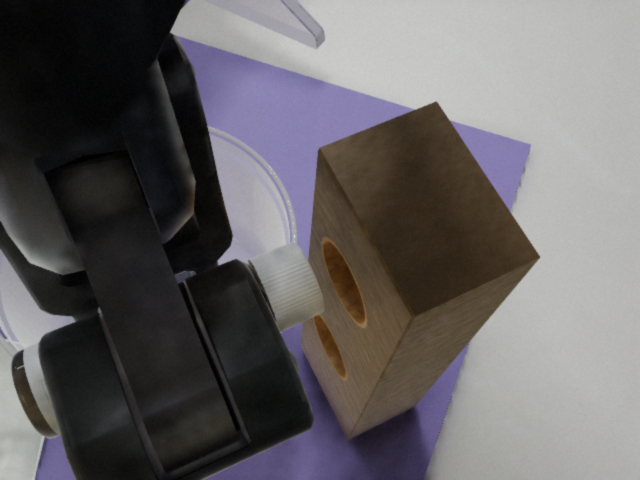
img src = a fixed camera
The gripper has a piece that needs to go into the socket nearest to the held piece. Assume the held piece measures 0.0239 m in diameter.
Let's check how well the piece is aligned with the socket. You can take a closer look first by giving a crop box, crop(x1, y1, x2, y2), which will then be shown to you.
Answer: crop(250, 170, 450, 370)
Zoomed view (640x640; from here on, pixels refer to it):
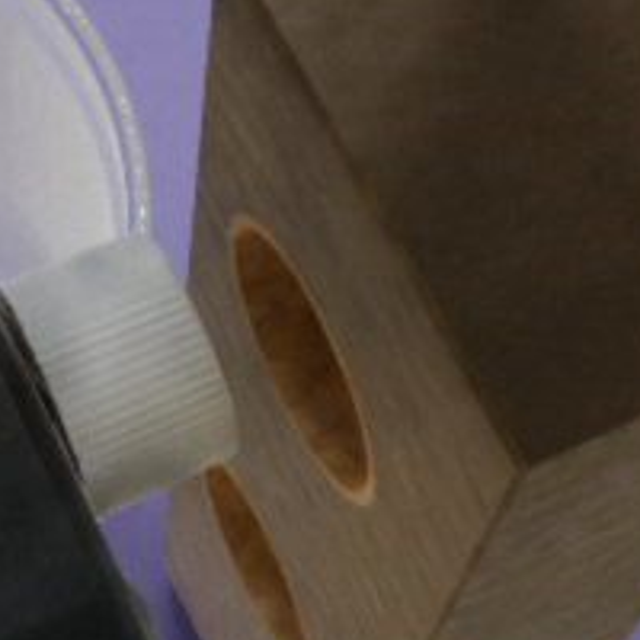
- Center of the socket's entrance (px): (298, 359)
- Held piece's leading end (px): (190, 340)
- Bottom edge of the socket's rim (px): (358, 492)
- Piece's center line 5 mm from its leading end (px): (136, 363)
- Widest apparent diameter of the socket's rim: 291 px
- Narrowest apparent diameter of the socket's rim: 67 px
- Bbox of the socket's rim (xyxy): [234, 226, 368, 492]
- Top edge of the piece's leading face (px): (141, 227)
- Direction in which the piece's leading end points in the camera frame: [0.90, -0.38, 0.19]
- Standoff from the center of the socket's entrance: 7.8 mm
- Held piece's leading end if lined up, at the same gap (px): (217, 396)
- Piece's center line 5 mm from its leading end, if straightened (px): (137, 363)
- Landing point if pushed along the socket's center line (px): (271, 304)
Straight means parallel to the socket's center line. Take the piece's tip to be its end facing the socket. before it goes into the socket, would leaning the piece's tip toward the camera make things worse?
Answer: yes
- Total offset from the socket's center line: 5.4 mm
